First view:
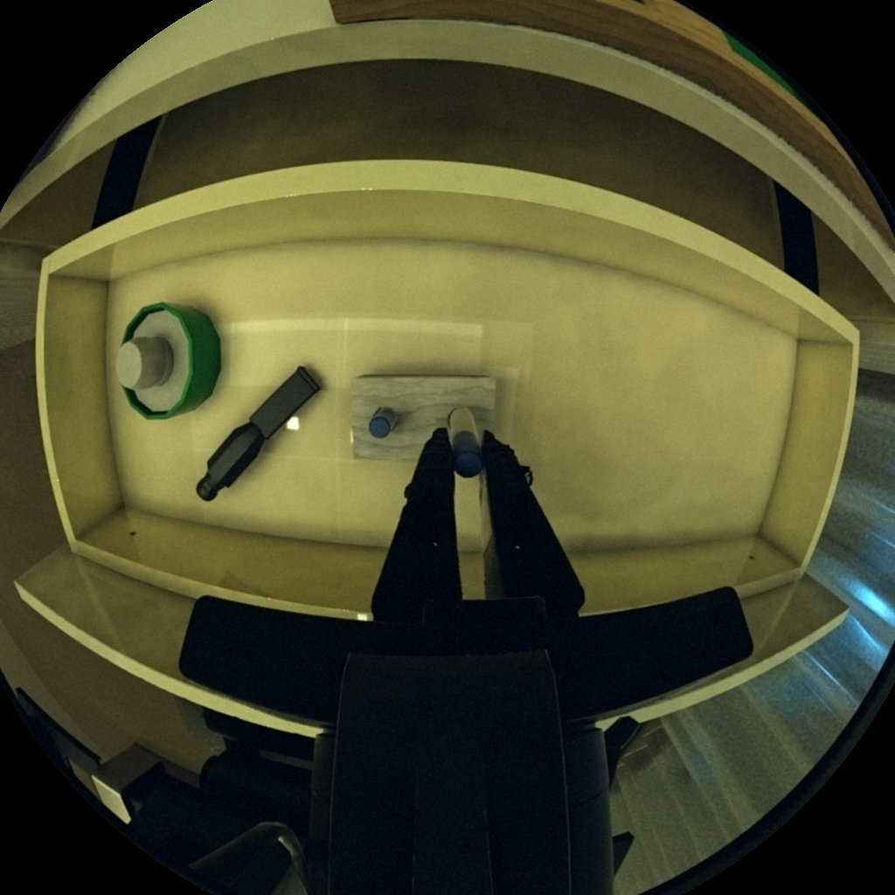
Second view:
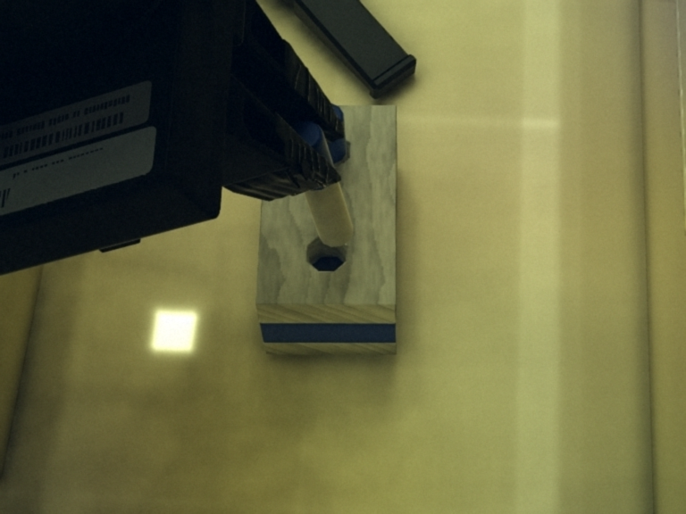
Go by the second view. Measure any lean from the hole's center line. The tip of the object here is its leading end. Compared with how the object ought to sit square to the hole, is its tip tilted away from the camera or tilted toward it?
Toward it

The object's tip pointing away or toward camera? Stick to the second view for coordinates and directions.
toward

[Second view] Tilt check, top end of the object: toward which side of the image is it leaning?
Left

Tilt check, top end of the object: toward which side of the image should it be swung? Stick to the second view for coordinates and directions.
Right

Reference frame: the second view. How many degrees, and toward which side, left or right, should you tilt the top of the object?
7.2 degrees, right

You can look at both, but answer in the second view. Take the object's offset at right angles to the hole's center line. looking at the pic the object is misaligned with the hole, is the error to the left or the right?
to the right

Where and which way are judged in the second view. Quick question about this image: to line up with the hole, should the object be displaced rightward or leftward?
It should be displaced leftward.
